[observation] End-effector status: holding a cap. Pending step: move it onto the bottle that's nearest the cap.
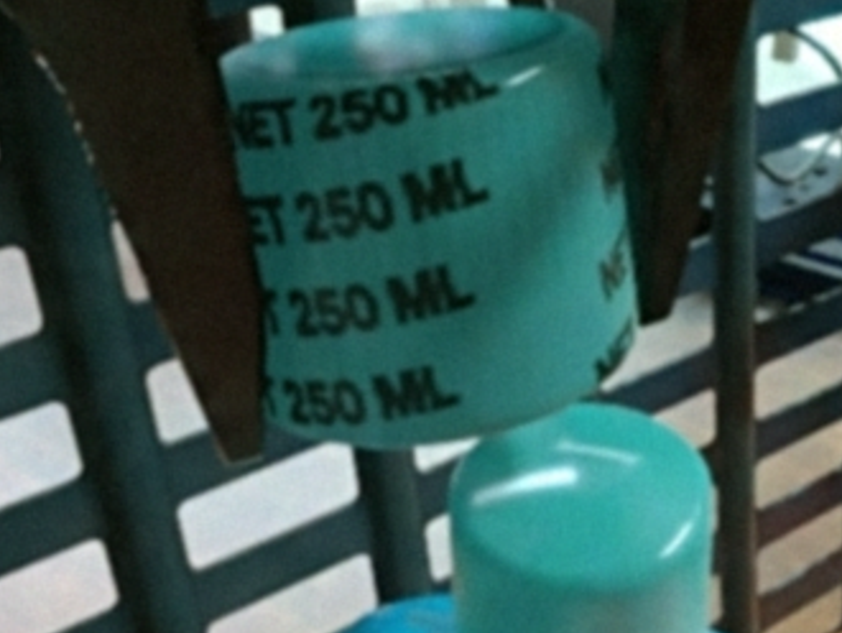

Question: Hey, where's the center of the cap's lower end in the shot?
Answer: x=447, y=357

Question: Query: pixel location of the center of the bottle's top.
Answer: x=580, y=480

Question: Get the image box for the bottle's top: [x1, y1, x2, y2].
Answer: [447, 397, 712, 580]

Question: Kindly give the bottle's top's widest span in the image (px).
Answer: 265

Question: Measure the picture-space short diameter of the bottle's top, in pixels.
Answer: 184

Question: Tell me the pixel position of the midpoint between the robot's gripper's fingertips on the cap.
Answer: x=438, y=344

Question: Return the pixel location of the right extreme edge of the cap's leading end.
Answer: x=636, y=335

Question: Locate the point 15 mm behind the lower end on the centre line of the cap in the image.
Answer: x=425, y=195

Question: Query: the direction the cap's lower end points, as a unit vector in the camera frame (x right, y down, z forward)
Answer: [0.07, 0.95, 0.31]

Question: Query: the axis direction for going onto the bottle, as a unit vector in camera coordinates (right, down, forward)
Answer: [-0.01, 0.89, 0.46]

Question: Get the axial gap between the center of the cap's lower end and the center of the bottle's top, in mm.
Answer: 13

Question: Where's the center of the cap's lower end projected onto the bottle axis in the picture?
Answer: x=578, y=364

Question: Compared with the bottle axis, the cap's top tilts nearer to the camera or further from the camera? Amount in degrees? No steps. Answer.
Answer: 10.2° further

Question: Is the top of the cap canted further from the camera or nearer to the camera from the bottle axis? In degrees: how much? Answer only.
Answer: 10.2° further

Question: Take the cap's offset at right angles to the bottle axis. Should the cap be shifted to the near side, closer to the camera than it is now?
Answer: Yes

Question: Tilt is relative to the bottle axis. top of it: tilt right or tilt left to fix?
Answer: right

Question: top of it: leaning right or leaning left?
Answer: left
